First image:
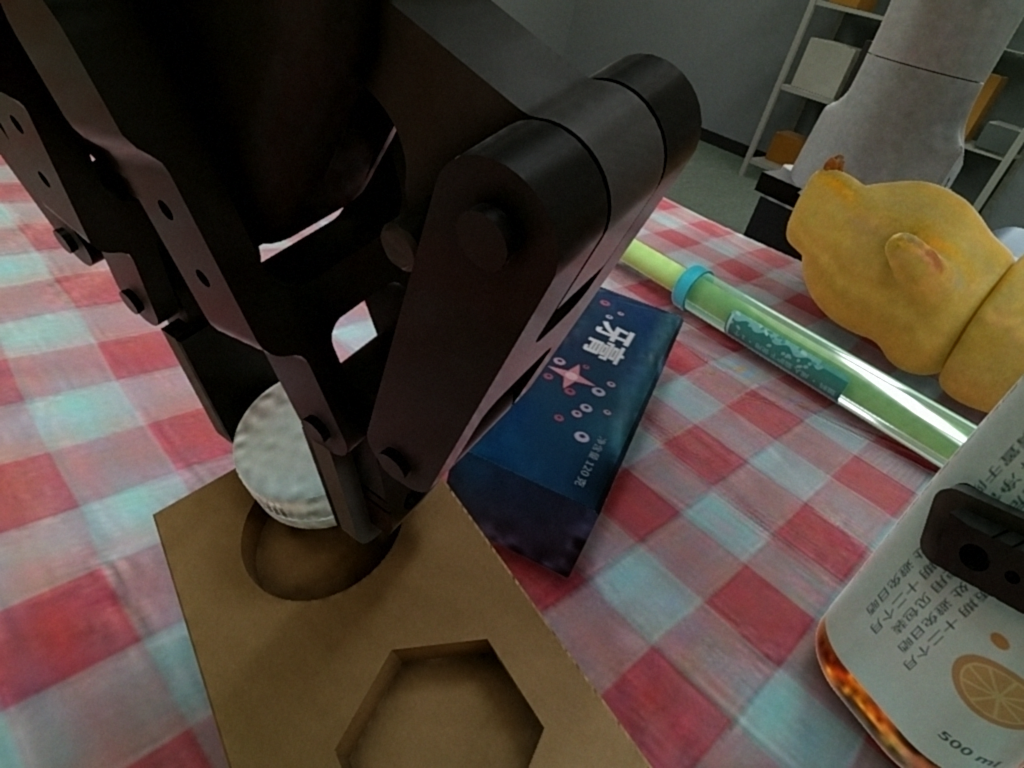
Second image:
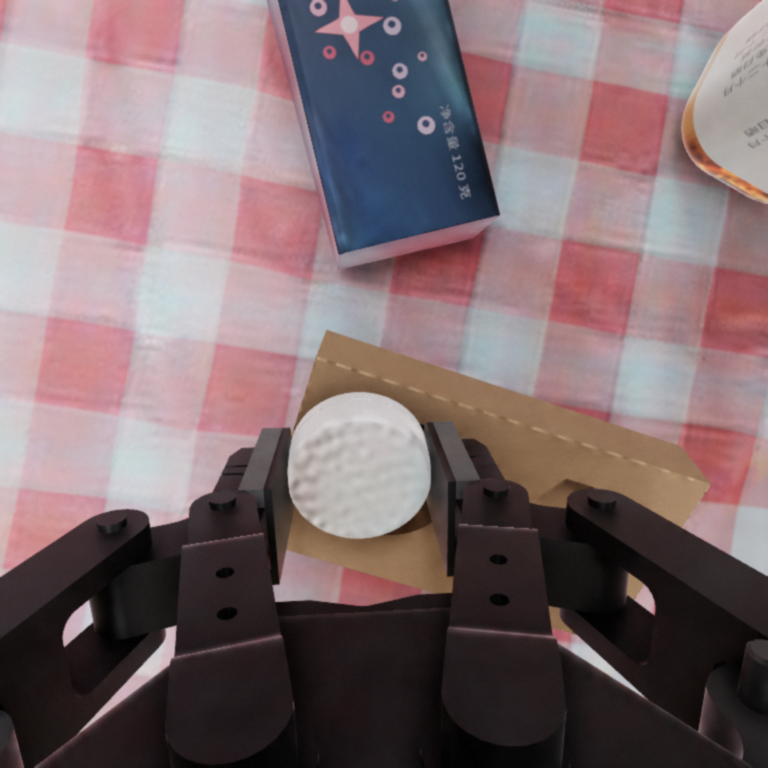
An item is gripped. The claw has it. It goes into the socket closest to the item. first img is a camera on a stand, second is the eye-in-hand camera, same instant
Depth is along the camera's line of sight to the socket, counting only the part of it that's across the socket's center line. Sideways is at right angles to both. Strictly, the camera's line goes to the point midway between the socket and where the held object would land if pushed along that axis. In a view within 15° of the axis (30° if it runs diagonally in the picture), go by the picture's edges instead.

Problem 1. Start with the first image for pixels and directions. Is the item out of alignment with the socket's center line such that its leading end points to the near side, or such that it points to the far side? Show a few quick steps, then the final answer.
If it were straight, the item would be seen about 41° from end-on
It's seen about 35° from end-on
Its rear end leans 41 - 35 = 6° to the near side, so its leading end points to the far side
Answer: Far side

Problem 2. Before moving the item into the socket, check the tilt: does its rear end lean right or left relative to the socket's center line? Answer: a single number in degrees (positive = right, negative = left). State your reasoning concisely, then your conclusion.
Leading end at x=328, y=459
10 mm back along its center line: x=315, y=436
If it were straight, that would be at x=313, y=434
The difference has a component of 1.2 px right
At about 4.64 px/mm, that's 1.2 / 4.64 = 0.3 mm
Its rear end leans asin(0.3 / 10) = 2° that way, so its leading end points left
Answer: 2

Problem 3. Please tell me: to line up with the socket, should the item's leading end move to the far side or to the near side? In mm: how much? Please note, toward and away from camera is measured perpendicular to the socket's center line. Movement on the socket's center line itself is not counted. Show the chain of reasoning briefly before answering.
The first image: leading end at x=328, y=459, socket at x=322, y=519
The second image: leading end at x=358, y=453, socket at x=387, y=478
Let g be the gap along the axis, d the offset away from the first image's camera, and s the offset to the right in the first image
s ≈ 8.6 mm
In the first image it looks 10.7 mm out along the axis: 0.6 g + 0.8 d - 0.04 s = 10.7
In the second image it looks -7.9 mm across the axis (right is positive): -0.98 d + 0.19 s = -7.9
Solving: g = 5.4 mm, d = 9.7 mm
Answer: Near side, 9.7 mm
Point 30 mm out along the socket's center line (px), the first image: x=267, y=445
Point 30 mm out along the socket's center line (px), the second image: x=382, y=549
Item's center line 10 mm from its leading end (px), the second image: x=359, y=474
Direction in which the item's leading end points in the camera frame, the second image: [-0.06, -0.41, 0.91]
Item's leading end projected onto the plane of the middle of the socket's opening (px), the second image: x=360, y=443
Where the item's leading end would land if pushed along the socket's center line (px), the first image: x=336, y=471
